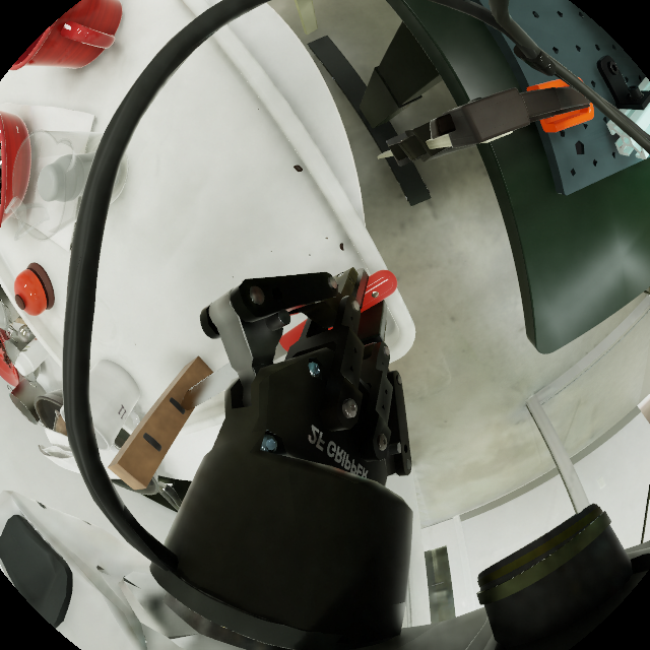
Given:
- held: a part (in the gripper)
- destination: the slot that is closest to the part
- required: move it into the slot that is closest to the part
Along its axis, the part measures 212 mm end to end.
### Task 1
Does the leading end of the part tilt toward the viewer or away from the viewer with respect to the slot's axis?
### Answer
toward
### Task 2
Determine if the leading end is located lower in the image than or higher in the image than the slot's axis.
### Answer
lower
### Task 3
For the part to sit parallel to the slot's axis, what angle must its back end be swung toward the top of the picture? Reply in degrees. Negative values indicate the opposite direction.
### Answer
-2
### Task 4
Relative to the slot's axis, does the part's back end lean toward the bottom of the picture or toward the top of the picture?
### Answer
up
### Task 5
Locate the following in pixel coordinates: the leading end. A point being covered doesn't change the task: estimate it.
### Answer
[181, 407]
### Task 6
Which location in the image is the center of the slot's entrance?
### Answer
[177, 405]
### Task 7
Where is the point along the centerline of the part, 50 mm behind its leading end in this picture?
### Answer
[214, 386]
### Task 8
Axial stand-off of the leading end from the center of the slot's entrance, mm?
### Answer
2 mm
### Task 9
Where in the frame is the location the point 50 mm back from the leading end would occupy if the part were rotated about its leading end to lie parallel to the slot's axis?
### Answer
[212, 389]
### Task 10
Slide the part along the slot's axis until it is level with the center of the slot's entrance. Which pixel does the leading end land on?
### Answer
[180, 407]
